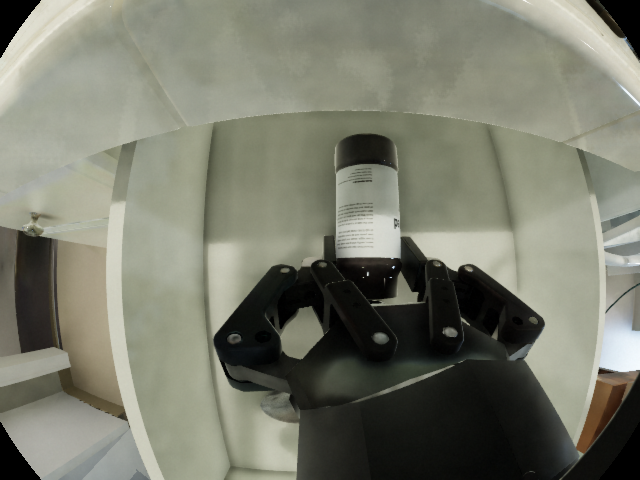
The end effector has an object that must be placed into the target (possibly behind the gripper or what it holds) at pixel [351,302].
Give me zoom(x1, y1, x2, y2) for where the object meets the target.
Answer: zoom(250, 140, 480, 370)
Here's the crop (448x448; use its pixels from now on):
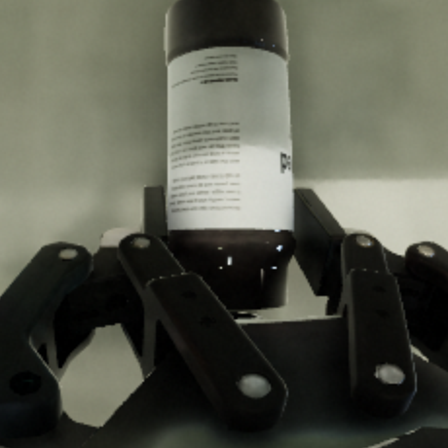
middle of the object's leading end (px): [229, 303]
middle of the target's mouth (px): [198, 316]
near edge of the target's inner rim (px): [196, 323]
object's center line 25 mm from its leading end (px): [230, 229]
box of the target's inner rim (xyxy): [140, 310, 256, 323]
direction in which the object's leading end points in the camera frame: [-0.02, 0.99, -0.12]
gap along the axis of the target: 5 mm
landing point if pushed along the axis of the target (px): [229, 317]
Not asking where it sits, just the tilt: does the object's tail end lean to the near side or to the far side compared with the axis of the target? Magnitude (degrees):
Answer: 1.1 degrees to the near side
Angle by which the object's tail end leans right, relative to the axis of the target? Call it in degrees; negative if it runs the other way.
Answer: 0.7
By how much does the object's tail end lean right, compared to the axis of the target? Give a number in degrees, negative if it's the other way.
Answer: 0.7
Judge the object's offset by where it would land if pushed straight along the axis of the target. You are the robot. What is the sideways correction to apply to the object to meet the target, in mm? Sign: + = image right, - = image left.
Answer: -10 mm
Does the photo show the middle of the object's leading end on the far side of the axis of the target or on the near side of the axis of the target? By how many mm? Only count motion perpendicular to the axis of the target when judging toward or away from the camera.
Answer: Can't tell exactly from this view: somewhere between 13 mm to the near side and 12 mm to the far side. A closer look or another angle would help.
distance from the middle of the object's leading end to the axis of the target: 11 mm
